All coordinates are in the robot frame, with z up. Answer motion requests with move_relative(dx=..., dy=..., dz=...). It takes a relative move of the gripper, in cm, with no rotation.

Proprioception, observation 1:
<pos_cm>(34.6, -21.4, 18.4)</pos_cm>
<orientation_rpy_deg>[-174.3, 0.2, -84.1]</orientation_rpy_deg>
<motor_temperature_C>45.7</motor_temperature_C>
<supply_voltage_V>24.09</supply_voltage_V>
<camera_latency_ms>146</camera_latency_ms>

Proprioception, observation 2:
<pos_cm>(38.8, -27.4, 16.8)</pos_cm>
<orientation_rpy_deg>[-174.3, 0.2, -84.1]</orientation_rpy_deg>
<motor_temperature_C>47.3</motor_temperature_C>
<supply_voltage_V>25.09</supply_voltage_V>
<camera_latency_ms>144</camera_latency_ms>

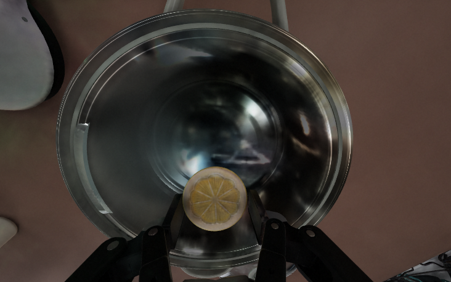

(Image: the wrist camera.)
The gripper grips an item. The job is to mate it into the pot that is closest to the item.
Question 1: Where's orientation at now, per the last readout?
[-174.3, 0.2, -84.1]
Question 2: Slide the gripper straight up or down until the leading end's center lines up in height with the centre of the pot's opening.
move_relative(dx=0.0, dy=0.0, dz=-1.1)
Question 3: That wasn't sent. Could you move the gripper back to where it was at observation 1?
move_relative(dx=-4.2, dy=6.0, dz=1.6)
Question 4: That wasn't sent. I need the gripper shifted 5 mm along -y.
move_relative(dx=0.0, dy=-0.5, dz=0.0)
